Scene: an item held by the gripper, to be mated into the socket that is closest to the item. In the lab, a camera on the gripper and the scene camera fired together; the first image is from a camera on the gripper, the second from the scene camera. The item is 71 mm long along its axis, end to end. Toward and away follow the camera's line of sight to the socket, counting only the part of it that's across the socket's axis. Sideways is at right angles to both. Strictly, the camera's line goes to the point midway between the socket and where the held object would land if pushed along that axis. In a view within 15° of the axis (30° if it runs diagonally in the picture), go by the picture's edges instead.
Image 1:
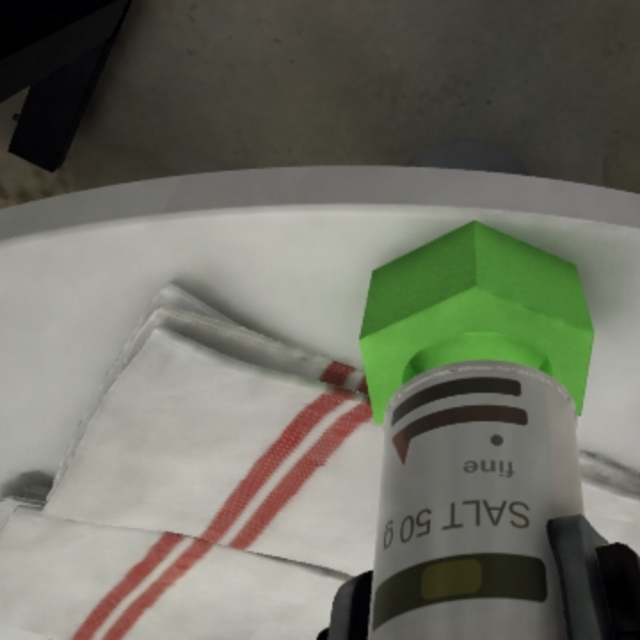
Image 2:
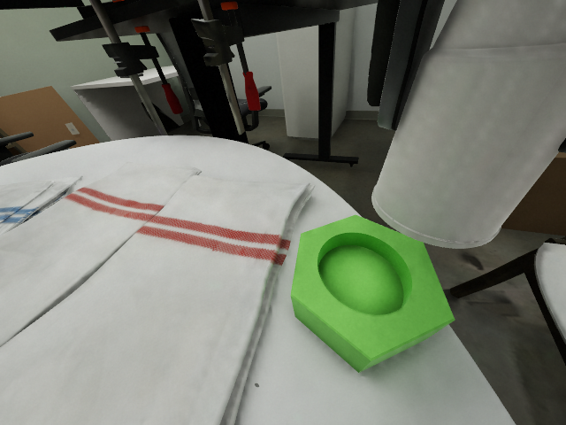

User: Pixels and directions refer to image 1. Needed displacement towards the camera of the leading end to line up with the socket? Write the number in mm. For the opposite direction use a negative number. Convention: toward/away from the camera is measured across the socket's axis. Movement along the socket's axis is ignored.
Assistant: -27
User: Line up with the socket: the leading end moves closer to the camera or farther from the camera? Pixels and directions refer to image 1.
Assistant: Farther
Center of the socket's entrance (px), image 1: (478, 382)
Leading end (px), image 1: (480, 419)
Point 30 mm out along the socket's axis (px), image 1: (481, 472)
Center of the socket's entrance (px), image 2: (361, 266)
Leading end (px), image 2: (426, 206)
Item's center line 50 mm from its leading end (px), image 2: (501, 61)
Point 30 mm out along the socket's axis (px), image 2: (372, 229)
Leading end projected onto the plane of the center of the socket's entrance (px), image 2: (403, 249)
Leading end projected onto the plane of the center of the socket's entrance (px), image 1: (476, 321)
